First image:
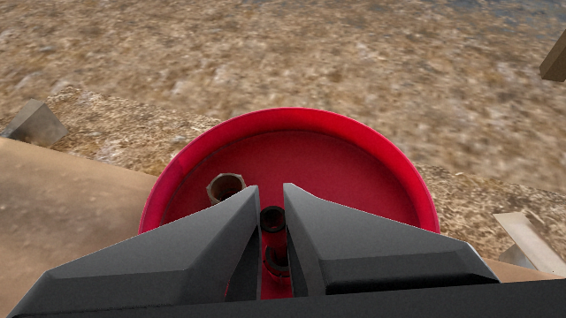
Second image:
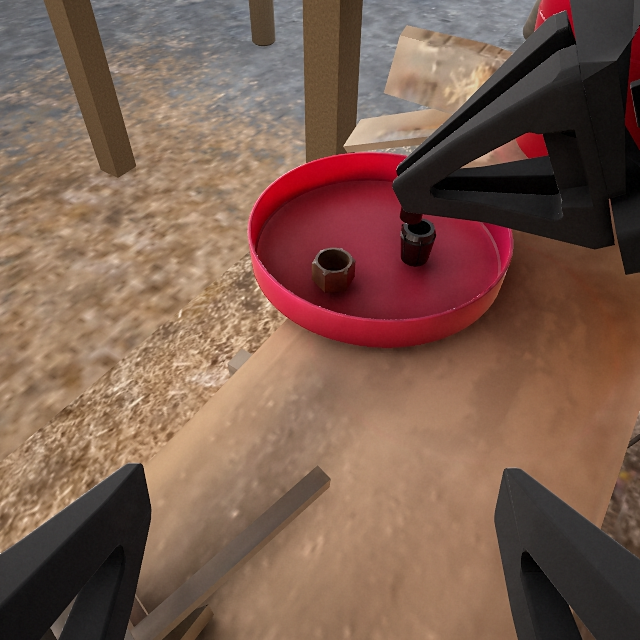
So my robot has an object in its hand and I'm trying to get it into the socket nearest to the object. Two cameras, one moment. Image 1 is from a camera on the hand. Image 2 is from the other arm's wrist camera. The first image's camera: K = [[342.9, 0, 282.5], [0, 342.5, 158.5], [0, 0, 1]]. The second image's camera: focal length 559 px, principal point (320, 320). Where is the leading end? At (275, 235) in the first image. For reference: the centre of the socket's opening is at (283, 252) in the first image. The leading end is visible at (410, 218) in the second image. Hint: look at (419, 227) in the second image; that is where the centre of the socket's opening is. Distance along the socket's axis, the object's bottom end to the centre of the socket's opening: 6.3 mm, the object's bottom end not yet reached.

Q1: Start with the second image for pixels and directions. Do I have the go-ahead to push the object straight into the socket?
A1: No. Swing the object's upper end 3° left, pivoting on its leading end. Shift the object 4.4 mm right and 2.5 mm away from the camera. Then guide it straight in.
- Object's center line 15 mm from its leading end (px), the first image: (272, 218)
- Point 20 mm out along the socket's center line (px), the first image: (281, 229)
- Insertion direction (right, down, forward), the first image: [0.04, 0.59, 0.81]
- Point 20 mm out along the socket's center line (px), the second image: (425, 189)
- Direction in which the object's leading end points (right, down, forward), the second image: [-0.06, 0.66, 0.75]
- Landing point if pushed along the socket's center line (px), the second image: (408, 229)
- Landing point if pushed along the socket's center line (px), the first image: (276, 242)
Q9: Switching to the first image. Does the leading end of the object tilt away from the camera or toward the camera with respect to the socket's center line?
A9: Away
